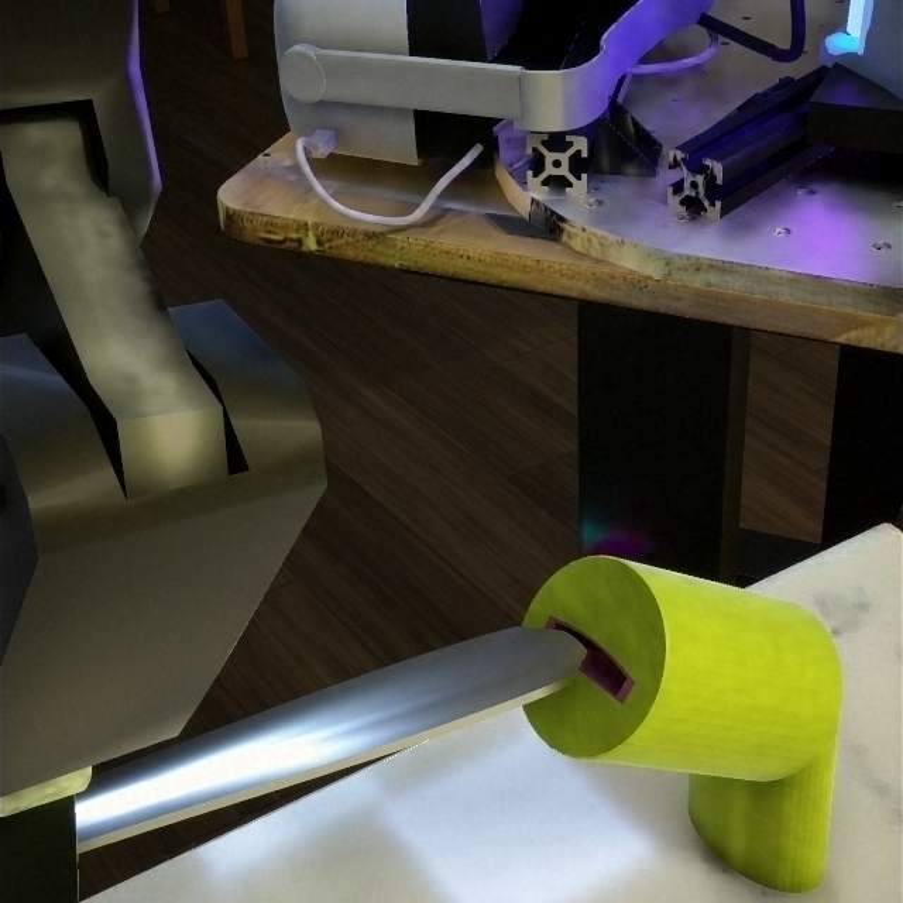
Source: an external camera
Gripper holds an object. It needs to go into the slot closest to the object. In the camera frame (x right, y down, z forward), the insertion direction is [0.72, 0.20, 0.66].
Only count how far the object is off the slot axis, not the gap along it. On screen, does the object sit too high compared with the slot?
Yes
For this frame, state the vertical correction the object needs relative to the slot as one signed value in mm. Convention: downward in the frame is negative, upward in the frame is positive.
-1.6 mm
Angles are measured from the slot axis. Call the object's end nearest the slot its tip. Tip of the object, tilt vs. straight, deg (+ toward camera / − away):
9°
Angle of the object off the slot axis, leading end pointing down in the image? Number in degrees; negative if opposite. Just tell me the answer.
-24
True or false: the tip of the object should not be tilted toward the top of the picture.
True
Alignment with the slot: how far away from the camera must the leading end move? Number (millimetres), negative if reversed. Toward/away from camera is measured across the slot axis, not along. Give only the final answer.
0.5
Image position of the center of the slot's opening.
(587, 655)
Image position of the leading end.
(574, 643)
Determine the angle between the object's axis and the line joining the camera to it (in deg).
56 deg
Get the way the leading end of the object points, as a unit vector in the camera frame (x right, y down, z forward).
[0.82, -0.21, 0.53]
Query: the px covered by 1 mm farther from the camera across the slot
4.5
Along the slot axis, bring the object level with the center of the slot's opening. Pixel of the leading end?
(591, 646)
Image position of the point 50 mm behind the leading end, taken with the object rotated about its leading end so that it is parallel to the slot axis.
(342, 599)
